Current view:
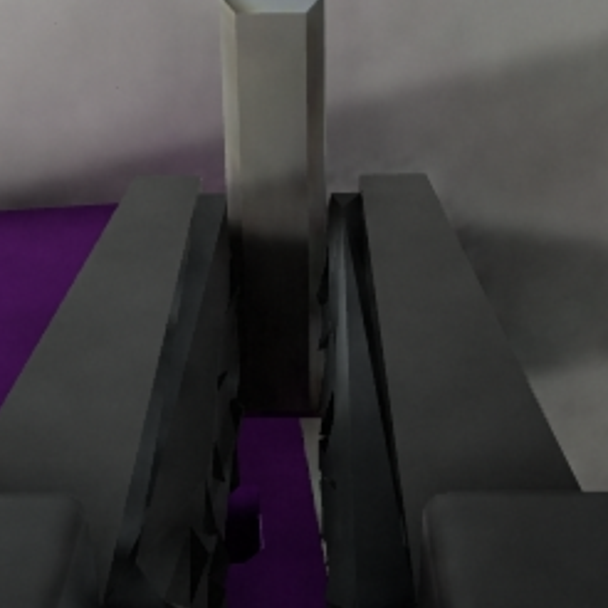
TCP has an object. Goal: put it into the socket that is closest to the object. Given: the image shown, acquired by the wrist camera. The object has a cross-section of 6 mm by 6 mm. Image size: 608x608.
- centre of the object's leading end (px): (282, 405)
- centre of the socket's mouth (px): (203, 526)
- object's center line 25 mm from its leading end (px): (274, 21)
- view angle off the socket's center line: 49°
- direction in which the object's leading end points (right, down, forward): [0.01, 0.93, 0.35]
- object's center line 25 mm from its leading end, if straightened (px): (267, 35)
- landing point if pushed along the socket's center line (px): (286, 486)
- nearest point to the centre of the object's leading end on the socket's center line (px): (196, 443)

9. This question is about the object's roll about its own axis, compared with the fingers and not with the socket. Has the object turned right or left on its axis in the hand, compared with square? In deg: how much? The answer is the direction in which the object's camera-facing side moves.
left, 2°

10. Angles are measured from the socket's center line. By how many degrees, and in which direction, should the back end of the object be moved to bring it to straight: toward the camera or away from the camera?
10°, toward the camera

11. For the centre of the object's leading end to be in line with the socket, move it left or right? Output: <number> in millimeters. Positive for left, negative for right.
6

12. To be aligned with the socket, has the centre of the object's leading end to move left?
yes

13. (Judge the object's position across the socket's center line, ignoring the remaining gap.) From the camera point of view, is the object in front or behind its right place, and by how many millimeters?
Behind, 4 mm

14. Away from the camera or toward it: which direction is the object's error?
Away from the camera.

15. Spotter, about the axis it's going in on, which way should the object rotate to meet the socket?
Counterclockwise

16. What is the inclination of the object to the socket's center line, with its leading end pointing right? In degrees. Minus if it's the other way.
-2
